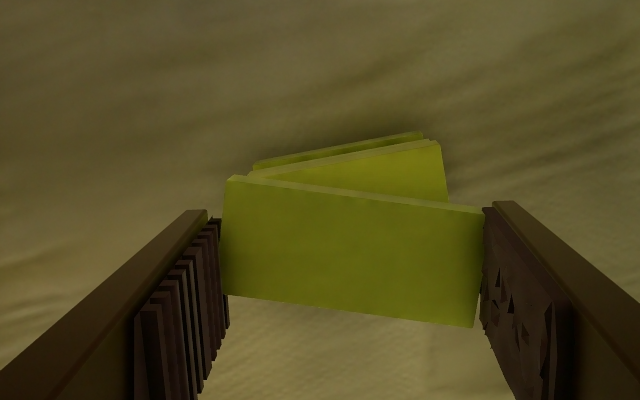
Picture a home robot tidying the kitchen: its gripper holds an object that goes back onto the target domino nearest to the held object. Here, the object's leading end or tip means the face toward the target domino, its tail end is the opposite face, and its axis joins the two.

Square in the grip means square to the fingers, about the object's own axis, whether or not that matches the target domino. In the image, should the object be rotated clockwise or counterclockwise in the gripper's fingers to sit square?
counterclockwise

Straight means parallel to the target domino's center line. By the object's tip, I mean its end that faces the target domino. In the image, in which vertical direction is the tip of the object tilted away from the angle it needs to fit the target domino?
Down

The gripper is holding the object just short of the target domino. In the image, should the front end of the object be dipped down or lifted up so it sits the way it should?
up

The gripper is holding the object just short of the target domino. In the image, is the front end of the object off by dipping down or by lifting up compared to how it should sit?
down

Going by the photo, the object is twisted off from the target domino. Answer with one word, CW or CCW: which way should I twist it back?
CCW

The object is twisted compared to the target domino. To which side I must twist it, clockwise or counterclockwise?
Counterclockwise

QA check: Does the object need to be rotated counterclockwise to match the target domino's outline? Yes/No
Yes
